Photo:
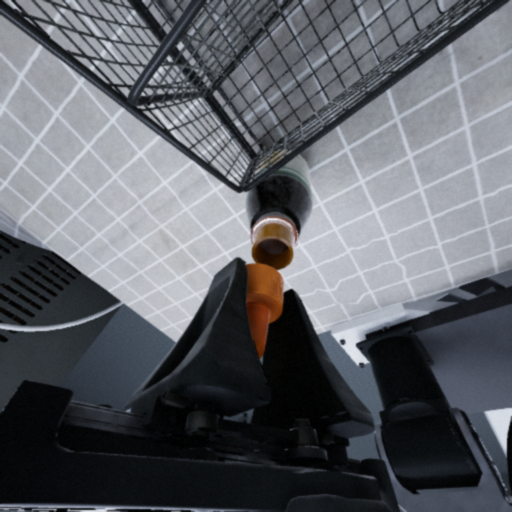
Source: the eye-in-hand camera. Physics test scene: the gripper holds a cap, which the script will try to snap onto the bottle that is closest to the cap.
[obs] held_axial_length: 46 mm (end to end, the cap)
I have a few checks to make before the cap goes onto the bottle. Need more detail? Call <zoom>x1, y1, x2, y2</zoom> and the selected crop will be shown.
<zoom>170, 220, 330, 380</zoom>
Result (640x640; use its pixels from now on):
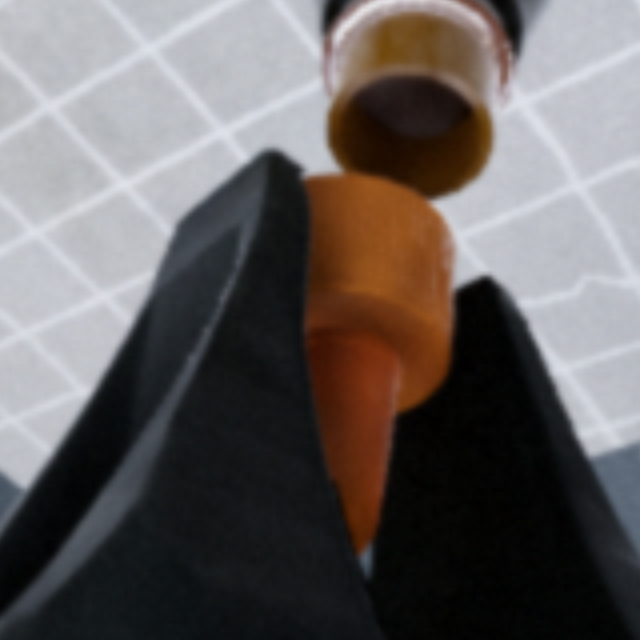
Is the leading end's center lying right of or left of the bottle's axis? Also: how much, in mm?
left, 6.3 mm
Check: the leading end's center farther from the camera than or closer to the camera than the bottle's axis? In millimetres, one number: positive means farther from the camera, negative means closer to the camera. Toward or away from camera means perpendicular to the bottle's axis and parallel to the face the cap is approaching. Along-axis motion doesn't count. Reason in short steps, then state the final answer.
Leading end at (347, 249), bottle at (408, 136)
Gap along the axis ≈ 12.5 mm
Pushed straight on, it lands at (357, 195)
Its miss has a component of 67.3 px farther from the camera
Scale that way ≈ 5.19 px/mm
Offset = 67.3 / 5.19 = 13.0 mm
So: 13.0
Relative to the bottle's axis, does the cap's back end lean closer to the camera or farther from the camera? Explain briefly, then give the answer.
Leading end at (347, 249)
30 mm back along its center line: (332, 429)
If it were straight, that would be at (316, 412)
The difference has a component of 15.1 px farther from the camera
At about 5.17 px/mm, that's 15.1 / 5.17 = 2.9 mm
Its back end leans asin(2.9 / 30) = 6° that way, so its leading end points closer to the camera
So: farther
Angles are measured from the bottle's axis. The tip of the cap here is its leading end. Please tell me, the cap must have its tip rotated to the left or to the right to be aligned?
To the right.
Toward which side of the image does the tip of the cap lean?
Left
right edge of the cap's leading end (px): (454, 260)
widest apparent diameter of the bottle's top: 168 px
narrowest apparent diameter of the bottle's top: 136 px
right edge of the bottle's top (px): (492, 149)
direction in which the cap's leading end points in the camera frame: [0.06, -0.67, 0.74]
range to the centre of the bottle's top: 14.6 cm
